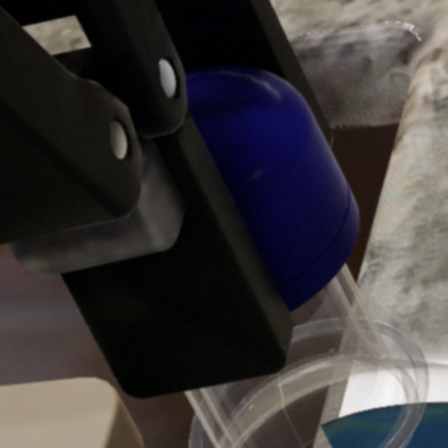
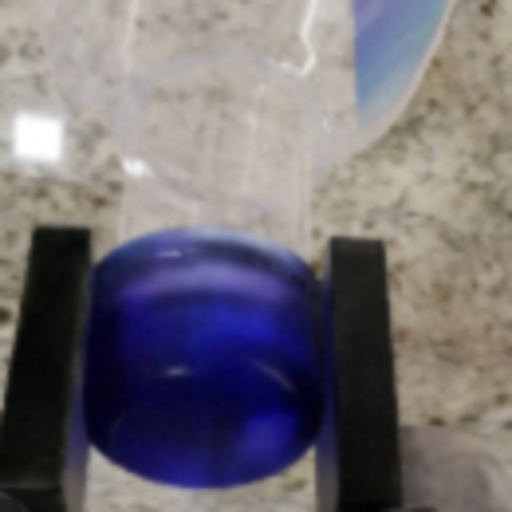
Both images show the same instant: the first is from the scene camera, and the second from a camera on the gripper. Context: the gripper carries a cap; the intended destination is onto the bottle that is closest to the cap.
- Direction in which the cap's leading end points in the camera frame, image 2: [0.00, -0.71, 0.70]
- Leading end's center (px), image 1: (243, 255)
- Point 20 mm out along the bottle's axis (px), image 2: (200, 378)

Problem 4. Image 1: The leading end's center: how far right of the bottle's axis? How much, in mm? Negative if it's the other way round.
2

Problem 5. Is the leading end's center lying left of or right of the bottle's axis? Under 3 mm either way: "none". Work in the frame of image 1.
none
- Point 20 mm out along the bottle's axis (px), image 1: (189, 181)
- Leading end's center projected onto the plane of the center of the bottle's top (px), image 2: (209, 261)
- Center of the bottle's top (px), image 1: (248, 296)

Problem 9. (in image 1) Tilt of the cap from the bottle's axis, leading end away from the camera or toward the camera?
Toward

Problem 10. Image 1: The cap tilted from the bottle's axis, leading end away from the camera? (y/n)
No
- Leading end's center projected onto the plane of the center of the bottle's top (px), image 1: (264, 296)
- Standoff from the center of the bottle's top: 7 mm
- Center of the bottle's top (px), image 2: (213, 250)
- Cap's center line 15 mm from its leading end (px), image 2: (201, 403)

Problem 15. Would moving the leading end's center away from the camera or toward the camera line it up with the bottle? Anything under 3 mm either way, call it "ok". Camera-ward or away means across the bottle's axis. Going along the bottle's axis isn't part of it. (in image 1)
ok

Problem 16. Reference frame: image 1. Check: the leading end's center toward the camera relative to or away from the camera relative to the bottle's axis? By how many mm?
1 mm toward
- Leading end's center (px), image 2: (204, 304)

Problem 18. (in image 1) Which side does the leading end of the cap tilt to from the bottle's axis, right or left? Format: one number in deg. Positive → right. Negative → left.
-1
